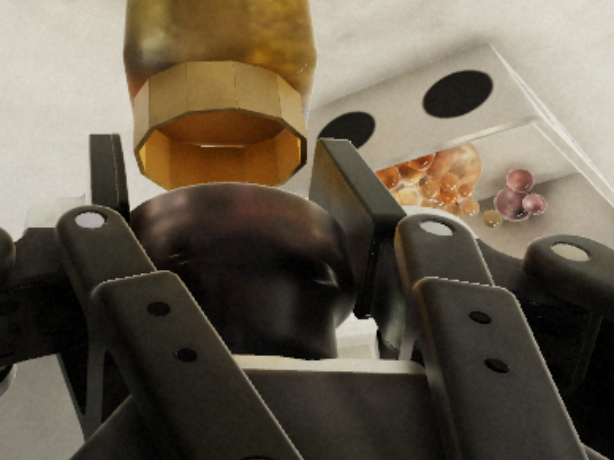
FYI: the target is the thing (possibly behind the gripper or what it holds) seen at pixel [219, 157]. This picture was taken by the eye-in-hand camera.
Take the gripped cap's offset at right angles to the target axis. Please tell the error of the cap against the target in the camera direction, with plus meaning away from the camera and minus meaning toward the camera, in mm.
-3 mm
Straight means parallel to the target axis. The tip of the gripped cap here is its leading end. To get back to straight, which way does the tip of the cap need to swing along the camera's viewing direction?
Toward the camera
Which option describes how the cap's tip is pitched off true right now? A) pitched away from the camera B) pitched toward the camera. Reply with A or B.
A
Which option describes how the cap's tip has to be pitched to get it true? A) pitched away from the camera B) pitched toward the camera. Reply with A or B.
B
